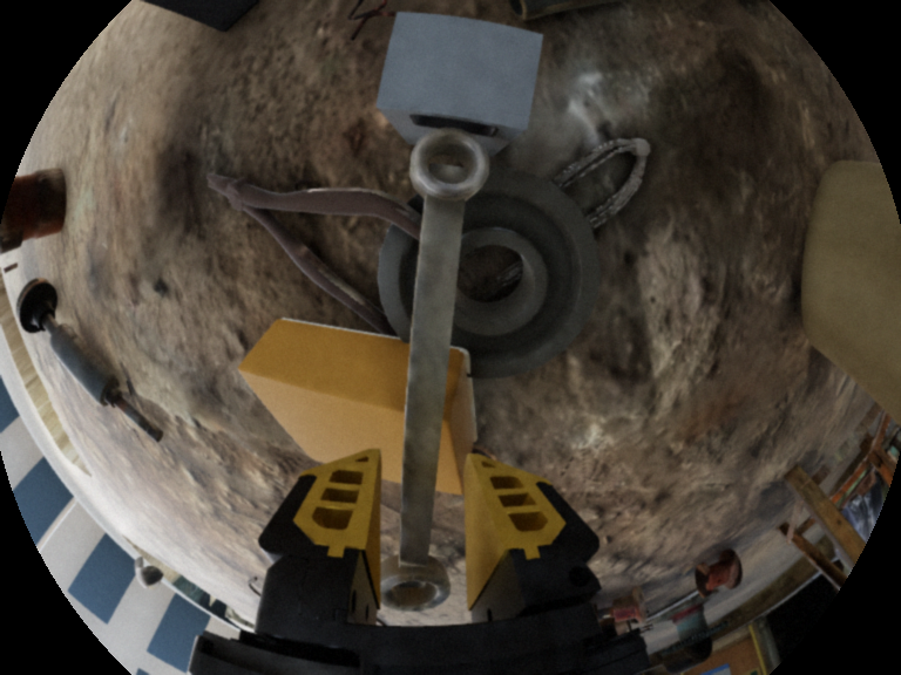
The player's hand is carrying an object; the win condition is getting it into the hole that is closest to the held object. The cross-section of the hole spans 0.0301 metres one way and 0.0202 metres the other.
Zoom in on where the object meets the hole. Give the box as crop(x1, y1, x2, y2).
crop(300, 0, 690, 390)
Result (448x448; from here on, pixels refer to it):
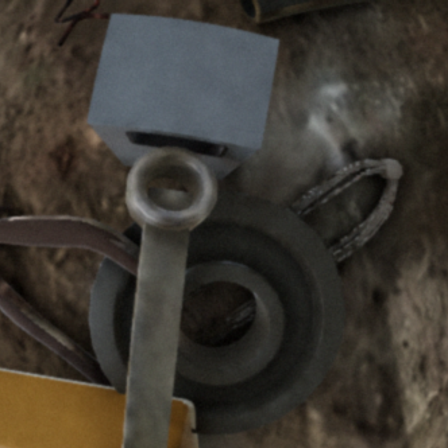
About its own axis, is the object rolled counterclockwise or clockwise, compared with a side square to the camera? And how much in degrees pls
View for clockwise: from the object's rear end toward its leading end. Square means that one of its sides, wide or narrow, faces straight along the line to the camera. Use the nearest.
Clockwise, 8°
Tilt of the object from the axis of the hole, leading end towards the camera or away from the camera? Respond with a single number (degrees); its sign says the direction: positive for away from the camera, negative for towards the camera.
17
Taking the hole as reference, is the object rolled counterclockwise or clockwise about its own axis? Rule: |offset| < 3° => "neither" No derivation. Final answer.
Clockwise
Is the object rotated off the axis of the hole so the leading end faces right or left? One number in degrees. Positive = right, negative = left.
-4
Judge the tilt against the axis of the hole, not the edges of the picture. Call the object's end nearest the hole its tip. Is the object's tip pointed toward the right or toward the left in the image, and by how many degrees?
Toward the left, 4°
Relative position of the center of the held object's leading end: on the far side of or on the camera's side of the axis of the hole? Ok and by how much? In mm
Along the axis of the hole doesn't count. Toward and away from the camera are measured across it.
Hard to tell from this view: somewhere between 4.0 mm to the camera's side and 6.0 mm to the far side. I'd look again from closer, or from another side.
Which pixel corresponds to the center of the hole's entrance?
[177, 144]
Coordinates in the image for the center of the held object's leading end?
[173, 155]
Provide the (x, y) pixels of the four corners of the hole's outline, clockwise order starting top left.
[129, 131], [225, 146], [217, 156], [135, 144]
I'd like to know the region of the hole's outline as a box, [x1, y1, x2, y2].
[129, 131, 225, 156]
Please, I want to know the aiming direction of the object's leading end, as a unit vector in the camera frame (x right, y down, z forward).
[0.08, -0.99, -0.15]
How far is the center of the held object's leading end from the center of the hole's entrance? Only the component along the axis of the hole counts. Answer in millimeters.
4.6 mm
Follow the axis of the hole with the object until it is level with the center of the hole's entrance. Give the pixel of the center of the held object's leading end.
[175, 142]
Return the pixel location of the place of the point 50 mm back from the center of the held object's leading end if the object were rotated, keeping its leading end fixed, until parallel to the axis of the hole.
[149, 297]
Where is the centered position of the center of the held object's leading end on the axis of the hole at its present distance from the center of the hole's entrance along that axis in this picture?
[174, 156]
